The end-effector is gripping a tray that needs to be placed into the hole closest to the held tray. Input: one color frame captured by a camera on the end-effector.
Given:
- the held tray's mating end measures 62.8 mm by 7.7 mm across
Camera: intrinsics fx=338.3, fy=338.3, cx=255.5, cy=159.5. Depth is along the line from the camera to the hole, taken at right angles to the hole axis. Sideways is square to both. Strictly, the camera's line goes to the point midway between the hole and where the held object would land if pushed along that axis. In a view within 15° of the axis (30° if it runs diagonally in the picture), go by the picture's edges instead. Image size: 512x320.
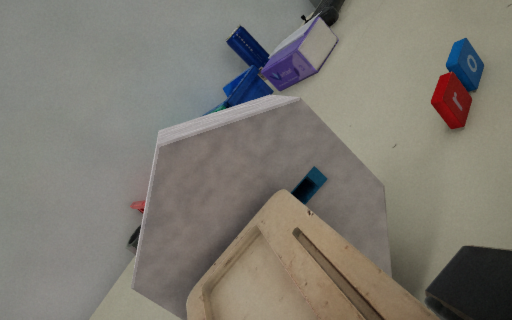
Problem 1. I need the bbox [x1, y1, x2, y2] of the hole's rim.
[214, 175, 318, 290]

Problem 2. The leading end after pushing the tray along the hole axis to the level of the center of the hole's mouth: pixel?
(237, 240)

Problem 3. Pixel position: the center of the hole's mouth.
(267, 233)

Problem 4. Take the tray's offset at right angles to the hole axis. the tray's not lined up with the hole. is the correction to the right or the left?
to the right

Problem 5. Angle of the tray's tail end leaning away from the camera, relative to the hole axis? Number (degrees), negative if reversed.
-1

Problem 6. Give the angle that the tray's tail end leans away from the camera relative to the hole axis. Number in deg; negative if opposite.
-1

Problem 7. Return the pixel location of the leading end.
(239, 245)

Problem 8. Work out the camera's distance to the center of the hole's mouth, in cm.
15.8 cm

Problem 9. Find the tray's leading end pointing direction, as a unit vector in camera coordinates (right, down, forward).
[-0.24, -0.19, 0.95]

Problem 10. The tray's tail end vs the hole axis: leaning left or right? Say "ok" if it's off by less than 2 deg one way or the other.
ok

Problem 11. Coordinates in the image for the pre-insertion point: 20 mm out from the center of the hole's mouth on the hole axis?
(281, 254)
